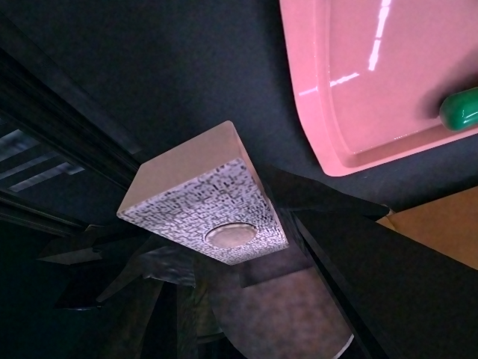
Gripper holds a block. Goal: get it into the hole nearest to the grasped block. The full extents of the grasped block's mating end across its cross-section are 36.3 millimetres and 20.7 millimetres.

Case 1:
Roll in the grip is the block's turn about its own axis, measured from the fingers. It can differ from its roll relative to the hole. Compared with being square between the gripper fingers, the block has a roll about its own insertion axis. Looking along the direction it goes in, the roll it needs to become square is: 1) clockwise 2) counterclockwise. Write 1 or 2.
2
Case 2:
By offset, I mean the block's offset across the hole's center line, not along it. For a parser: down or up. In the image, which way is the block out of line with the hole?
up
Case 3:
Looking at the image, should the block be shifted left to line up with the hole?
No
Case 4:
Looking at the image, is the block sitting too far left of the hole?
Yes
